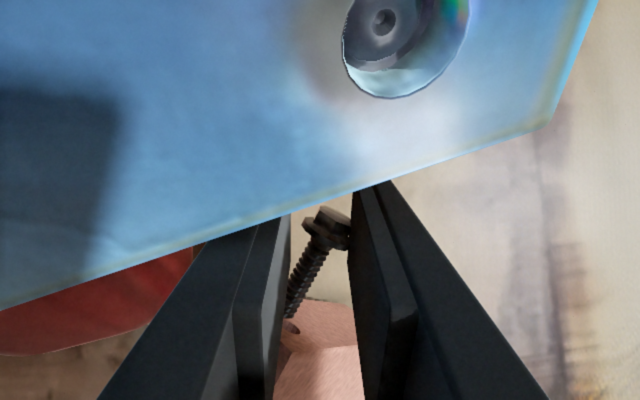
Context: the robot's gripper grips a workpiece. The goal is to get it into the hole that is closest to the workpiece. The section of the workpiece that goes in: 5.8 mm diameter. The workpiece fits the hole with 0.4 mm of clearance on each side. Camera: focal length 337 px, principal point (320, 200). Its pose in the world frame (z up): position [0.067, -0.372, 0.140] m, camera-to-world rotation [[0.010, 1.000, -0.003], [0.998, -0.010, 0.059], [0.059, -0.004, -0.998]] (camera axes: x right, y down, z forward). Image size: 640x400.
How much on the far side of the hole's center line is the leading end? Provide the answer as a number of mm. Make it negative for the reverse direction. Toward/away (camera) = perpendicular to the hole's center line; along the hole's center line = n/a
-2
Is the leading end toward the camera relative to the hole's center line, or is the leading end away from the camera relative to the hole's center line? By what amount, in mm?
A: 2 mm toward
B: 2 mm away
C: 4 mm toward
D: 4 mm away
A
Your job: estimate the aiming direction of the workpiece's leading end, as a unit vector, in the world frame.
[0.86, -0.46, -0.22]
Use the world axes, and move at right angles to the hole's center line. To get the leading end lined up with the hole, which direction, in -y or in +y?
+y
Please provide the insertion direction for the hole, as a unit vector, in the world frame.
[0.87, -0.49, 0.00]
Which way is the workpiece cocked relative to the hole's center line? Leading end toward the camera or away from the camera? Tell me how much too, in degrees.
Away, 13°
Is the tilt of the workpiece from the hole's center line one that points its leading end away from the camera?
Yes
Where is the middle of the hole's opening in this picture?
(289, 326)
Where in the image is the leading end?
(282, 312)
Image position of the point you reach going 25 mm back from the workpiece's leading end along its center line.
(330, 225)
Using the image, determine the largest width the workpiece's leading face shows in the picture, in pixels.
24 px
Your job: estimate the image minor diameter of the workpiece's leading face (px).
12 px
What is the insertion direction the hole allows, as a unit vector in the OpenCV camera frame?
[-0.48, 0.88, -0.03]
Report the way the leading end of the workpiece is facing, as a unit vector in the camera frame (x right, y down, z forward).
[-0.46, 0.86, 0.19]
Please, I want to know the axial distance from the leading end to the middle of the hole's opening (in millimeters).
3 mm
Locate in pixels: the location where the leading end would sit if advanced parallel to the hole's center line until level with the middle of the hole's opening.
(277, 322)
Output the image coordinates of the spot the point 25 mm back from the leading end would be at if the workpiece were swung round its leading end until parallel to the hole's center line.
(331, 222)
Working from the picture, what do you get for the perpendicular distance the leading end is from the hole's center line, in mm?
4 mm
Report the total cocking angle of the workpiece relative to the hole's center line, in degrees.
13°
